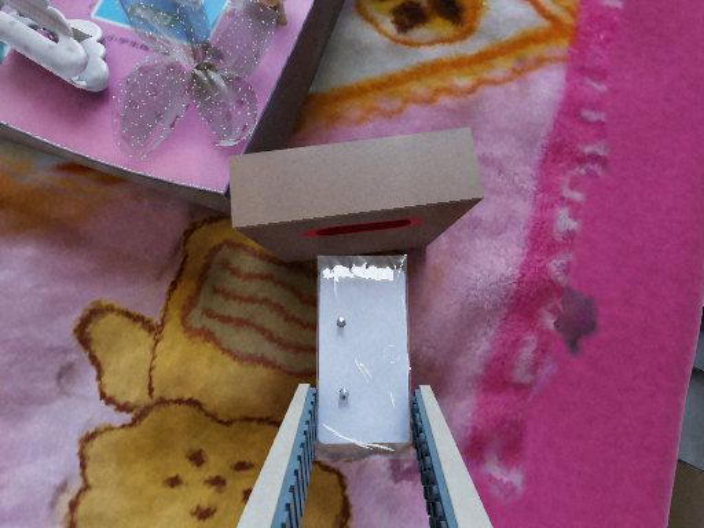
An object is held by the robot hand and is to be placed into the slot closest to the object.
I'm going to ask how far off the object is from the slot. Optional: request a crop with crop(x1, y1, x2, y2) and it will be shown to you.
crop(180, 180, 520, 520)
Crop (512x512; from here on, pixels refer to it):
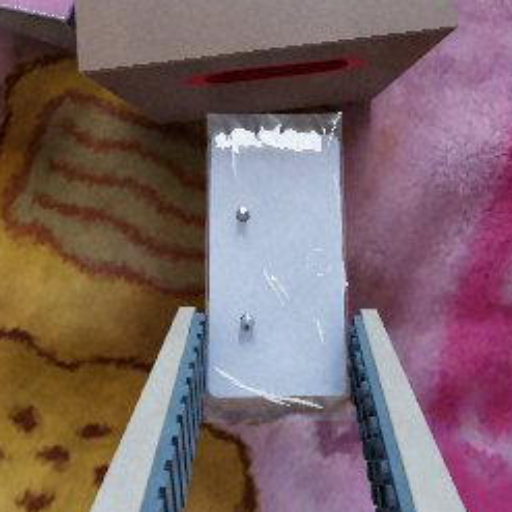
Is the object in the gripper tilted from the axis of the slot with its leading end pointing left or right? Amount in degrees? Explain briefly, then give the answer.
Leading end at [274, 112]
50 mm back along its center line: [275, 297]
If it were straight, that would be at [298, 297]
The difference has a component of 23.2 px left
At about 3.77 px/mm, that's 23.2 / 3.77 = 6.2 mm
Its tail end leans asin(6.2 / 50) = 7° that way, so its leading end points right
Answer: 7 degrees right
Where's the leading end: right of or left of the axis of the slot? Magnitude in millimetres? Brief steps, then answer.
Leading end at [274, 112], slot at [276, 71]
Gap along the axis ≈ 11.3 mm
Pushed straight in, it lands at [269, 74]
Its miss has a component of 7.6 px left
Scale that way ≈ 3.51 px/mm
Offset = 7.6 / 3.51 = 2.2 mm
Answer: 2.2 mm left
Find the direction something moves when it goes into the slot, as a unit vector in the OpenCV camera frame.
[-0.12, -0.98, 0.16]
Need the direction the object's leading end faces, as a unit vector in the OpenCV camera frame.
[0.00, -0.99, 0.14]
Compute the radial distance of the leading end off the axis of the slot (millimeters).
2.7
